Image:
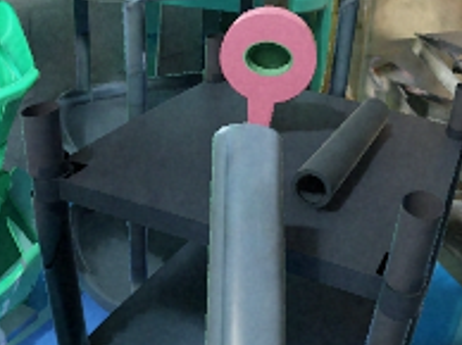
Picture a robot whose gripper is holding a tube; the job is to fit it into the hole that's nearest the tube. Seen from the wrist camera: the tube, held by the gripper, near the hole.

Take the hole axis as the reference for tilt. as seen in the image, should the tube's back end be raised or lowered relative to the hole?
it should be raised.
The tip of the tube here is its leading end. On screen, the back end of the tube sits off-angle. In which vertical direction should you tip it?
Up
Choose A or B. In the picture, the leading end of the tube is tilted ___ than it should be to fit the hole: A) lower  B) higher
B
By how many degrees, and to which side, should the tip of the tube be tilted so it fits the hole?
5° to the right
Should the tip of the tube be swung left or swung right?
It should be swung right.
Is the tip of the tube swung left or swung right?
It's swung left.
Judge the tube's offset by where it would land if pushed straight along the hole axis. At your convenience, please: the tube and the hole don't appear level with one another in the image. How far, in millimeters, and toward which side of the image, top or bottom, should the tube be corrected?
Toward the bottom, 3.1 mm
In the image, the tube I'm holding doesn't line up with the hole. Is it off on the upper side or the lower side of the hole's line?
upper
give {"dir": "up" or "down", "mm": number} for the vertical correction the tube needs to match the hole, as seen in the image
{"dir": "down", "mm": 3.1}
